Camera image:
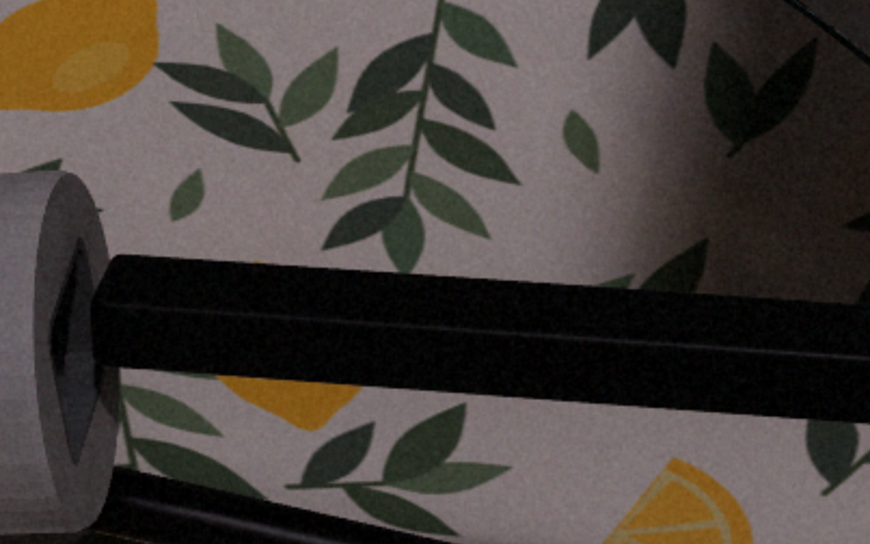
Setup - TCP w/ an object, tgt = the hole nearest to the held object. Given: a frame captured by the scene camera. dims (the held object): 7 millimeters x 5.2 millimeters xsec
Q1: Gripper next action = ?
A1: Swing the object's rear end 6.6 deg up in the image, pivoting on its leading end. Roll it 4.8 deg counterclockwise, as seen from its rear end. Shift the object 3 mm down in the image. Then slide it straight in.
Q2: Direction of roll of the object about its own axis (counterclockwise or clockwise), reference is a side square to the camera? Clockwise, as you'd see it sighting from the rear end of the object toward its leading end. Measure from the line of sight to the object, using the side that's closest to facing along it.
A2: counterclockwise
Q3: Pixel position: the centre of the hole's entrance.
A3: [78, 350]
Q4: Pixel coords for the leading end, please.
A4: [100, 309]
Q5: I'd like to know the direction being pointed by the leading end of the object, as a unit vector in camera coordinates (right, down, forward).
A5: [-0.95, -0.08, 0.31]
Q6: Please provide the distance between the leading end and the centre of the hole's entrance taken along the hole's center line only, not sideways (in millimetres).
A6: 1 mm
